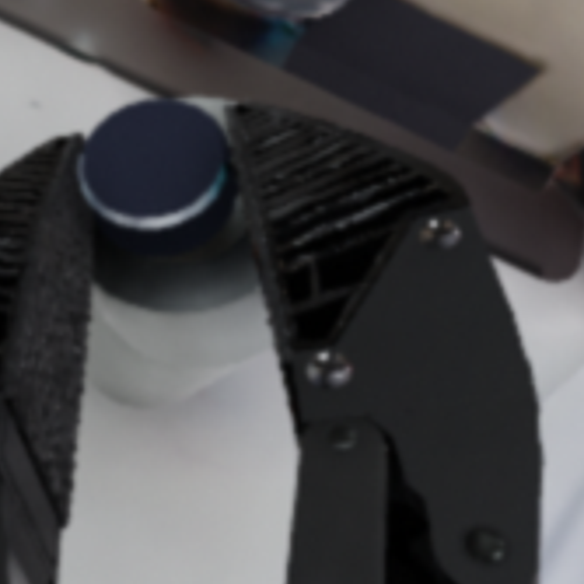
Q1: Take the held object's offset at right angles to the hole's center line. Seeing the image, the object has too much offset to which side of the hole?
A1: The left

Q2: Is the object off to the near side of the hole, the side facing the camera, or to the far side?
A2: near
